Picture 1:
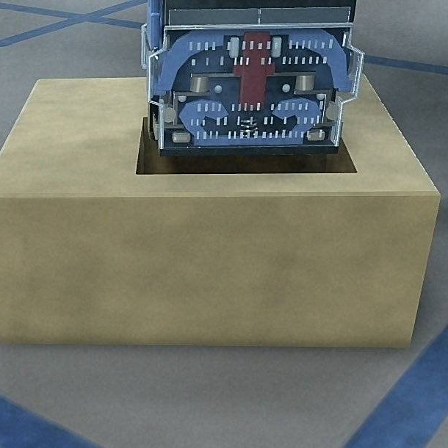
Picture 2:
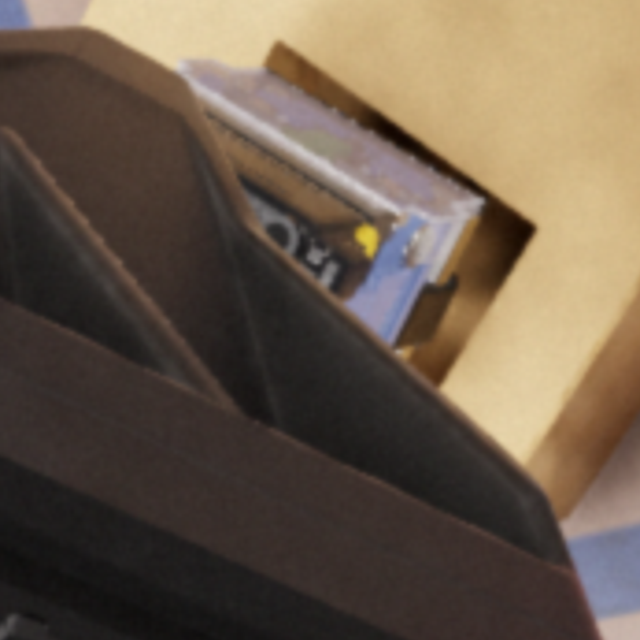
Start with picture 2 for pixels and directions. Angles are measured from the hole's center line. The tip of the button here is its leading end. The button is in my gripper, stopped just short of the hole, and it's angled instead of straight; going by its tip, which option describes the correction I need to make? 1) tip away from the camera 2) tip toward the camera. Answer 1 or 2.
2
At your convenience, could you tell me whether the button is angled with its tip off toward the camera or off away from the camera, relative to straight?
Away
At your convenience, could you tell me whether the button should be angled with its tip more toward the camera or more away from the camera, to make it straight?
Toward
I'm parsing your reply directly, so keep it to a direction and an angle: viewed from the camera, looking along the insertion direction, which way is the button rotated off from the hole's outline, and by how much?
counterclockwise 5°
